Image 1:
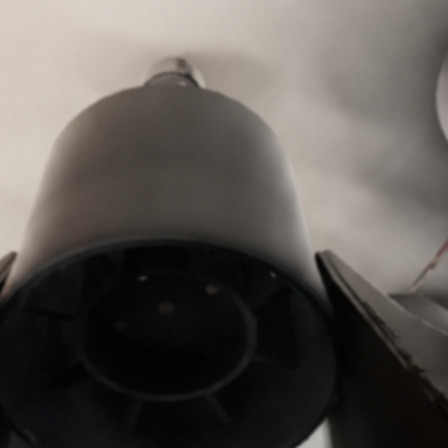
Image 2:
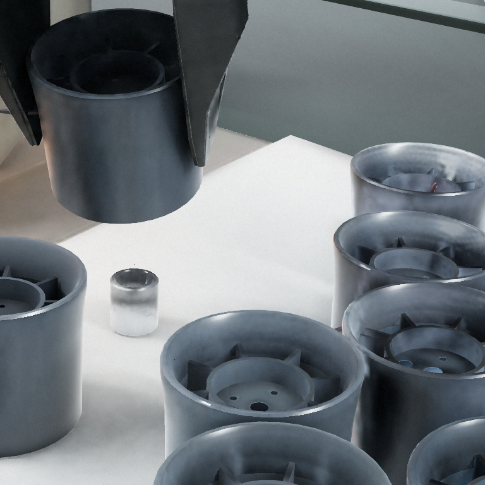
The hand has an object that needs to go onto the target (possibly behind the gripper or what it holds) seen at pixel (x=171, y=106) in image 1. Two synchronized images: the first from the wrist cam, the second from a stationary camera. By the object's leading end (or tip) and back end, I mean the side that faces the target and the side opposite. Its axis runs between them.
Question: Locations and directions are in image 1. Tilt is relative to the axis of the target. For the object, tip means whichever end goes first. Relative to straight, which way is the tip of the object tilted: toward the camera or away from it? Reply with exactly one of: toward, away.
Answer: toward
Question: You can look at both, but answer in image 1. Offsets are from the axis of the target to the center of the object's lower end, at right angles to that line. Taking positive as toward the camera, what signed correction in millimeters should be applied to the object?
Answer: +8.0 mm
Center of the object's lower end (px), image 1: (168, 195)
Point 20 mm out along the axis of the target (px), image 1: (170, 127)
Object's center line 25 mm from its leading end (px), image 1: (166, 273)
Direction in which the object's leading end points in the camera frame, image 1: [-0.01, -0.57, 0.82]
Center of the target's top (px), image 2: (134, 278)
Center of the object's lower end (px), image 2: (127, 177)
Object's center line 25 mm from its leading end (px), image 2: (121, 116)
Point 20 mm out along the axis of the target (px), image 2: (134, 228)
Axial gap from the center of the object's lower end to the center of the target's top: 42.9 mm
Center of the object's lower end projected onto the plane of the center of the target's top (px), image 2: (126, 288)
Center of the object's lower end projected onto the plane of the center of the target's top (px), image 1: (171, 136)
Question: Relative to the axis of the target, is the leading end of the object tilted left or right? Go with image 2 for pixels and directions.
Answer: Right
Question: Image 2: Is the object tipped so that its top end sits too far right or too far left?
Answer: left
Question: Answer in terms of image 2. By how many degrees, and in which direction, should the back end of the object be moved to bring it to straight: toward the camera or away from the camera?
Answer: 13°, away from the camera
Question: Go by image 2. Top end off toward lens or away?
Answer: toward
